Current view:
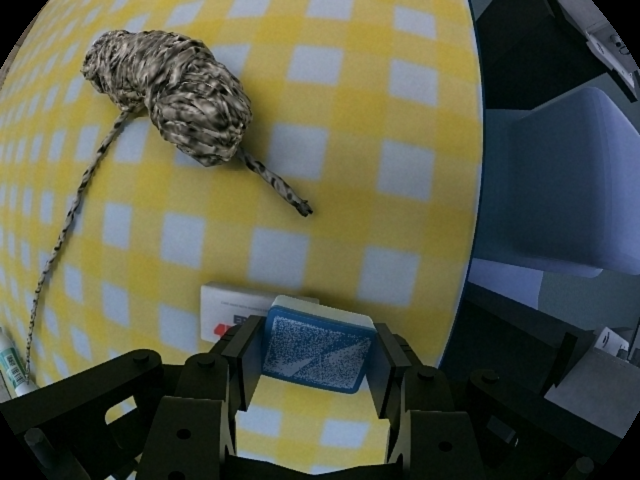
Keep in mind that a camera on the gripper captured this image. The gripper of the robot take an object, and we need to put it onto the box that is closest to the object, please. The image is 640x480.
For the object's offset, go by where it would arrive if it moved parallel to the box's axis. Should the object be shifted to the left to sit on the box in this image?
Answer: Yes
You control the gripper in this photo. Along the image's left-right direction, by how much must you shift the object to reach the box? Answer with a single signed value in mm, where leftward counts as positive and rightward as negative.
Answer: +29 mm
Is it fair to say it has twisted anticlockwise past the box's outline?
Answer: No
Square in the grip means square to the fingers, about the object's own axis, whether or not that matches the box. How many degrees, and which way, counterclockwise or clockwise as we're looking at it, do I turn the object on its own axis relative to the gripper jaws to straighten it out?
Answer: 11 degrees counterclockwise
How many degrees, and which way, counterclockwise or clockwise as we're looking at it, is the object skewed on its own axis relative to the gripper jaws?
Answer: 11 degrees clockwise
